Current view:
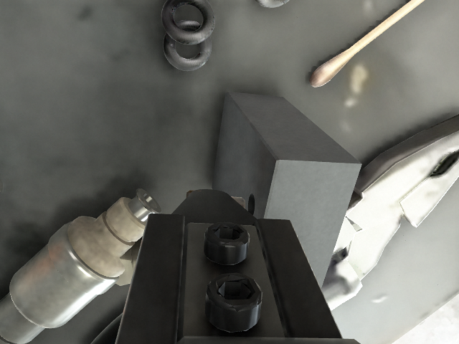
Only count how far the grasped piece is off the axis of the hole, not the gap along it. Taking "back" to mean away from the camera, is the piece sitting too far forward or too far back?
too far forward
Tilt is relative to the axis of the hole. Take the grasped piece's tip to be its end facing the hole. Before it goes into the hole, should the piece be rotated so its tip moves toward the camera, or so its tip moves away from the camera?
It should be rotated so its tip moves away from the camera.
